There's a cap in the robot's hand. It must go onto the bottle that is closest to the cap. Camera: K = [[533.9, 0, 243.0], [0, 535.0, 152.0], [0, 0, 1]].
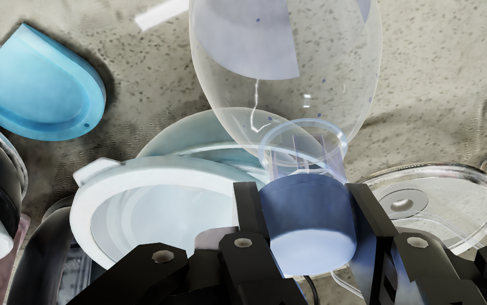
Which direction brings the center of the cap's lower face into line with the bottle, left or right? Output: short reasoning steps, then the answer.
Leading end at [301, 201], bottle at [309, 191]
Gap along the axis ≈ 3.9 mm
Pushed straight on, it lands at [299, 191]
Its miss has a component of 9.4 px left
Scale that way ≈ 3.14 px/mm
Offset = 9.4 / 3.14 = 3.0 mm
Answer: Right

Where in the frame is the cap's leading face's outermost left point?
[253, 207]

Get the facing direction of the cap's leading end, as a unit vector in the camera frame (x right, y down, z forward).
[-0.03, -0.77, 0.63]

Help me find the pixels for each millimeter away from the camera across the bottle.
1.8

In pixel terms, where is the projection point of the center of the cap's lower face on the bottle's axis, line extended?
[310, 201]

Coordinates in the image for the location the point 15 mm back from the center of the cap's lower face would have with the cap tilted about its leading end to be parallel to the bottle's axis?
[307, 242]

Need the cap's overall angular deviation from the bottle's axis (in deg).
2°
